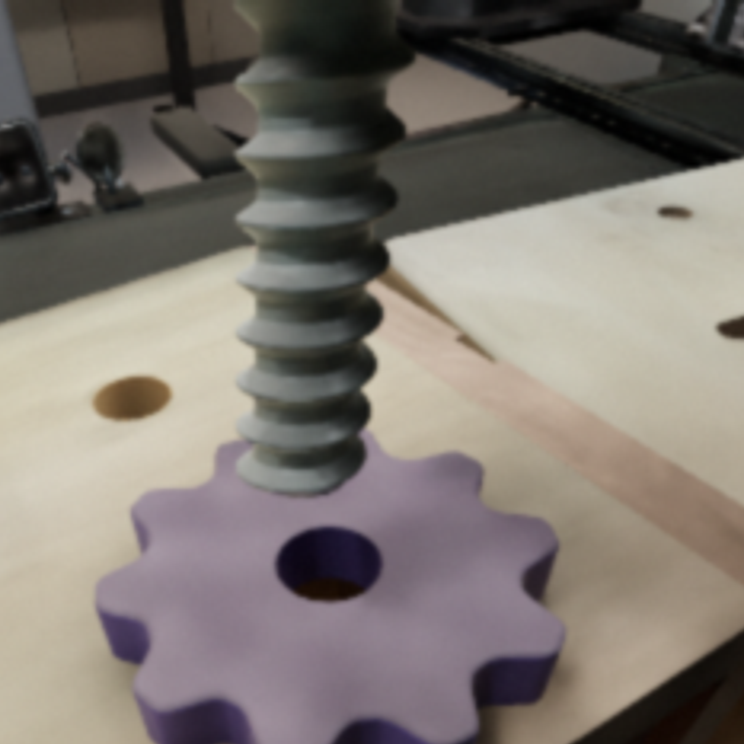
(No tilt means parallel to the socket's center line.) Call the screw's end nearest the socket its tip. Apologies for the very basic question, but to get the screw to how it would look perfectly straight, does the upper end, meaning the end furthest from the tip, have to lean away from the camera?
No

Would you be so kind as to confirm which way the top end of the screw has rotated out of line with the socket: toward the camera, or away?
Away

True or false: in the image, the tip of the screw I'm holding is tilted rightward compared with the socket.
False

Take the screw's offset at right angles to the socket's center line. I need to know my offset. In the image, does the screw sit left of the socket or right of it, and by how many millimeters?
Left of it, 3 mm

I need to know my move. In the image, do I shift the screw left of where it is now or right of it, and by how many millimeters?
Right of it, 3 mm

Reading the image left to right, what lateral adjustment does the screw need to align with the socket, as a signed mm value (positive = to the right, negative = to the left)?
+3 mm

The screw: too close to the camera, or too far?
Too close

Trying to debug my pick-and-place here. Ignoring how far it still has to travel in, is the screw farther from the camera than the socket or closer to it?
Closer

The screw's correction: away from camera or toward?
Away from the camera.
